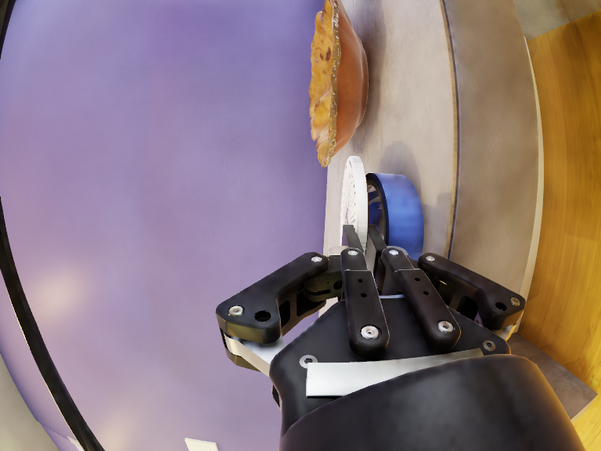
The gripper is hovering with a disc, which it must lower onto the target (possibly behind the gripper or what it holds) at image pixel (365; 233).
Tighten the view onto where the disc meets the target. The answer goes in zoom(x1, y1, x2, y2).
zoom(240, 110, 470, 340)
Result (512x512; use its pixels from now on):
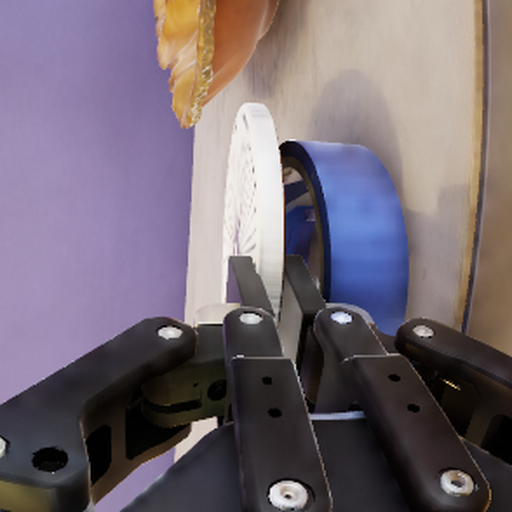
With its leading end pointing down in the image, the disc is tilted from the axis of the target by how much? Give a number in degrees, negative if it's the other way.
+0.1
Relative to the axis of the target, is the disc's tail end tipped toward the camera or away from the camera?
away
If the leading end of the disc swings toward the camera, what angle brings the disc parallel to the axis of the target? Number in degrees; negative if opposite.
-6.8
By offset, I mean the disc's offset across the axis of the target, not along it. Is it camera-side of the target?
No.
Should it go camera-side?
Yes.
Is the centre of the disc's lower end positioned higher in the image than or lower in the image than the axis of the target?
higher
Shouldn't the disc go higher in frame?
No
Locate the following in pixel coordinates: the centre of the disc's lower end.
(257, 251)
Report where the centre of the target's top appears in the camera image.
(277, 275)
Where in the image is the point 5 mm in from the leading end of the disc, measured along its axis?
(244, 250)
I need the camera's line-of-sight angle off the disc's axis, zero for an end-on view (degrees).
81.1°
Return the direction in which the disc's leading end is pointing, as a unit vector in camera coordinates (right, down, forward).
[1.00, 0.03, -0.06]
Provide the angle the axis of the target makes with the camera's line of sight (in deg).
72.3°
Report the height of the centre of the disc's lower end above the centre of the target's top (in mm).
6.6 mm
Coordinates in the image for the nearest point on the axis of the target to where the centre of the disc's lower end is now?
(260, 274)
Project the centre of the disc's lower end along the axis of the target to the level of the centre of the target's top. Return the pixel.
(275, 252)
